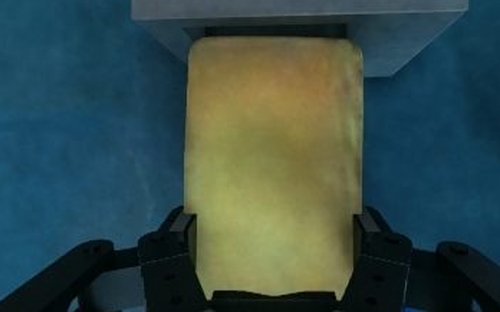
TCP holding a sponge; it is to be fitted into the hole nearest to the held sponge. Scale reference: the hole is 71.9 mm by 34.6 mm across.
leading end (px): (274, 50)
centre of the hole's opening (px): (272, 40)
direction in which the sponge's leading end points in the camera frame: [0.01, -1.00, 0.07]
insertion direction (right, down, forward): [0.00, -1.00, 0.02]
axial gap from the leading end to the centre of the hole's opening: 4.4 mm
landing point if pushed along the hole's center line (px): (274, 40)
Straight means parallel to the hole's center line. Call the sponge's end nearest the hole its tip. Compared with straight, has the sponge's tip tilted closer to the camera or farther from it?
Farther from the camera.
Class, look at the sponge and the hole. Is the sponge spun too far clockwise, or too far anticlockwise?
clockwise
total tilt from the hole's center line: 3°
